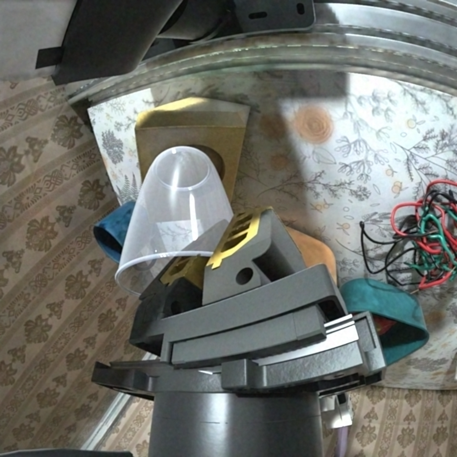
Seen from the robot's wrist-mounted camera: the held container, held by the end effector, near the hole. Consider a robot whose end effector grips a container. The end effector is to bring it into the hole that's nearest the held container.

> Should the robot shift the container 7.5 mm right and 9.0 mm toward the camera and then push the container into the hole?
No. That move goes the wrong way. Tilt the container's back end 4.1 degrees right and 5.7 degrees toward the camera, pivoting on its leading end. Shift the container 7.5 mm right and 9.0 mm away from the camera. Then guide it straight in.
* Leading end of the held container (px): (182, 169)
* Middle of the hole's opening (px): (191, 173)
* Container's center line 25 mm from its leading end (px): (182, 192)
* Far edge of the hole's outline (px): (194, 197)
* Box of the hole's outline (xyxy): [157, 144, 225, 198]
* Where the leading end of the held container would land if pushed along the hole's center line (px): (182, 166)
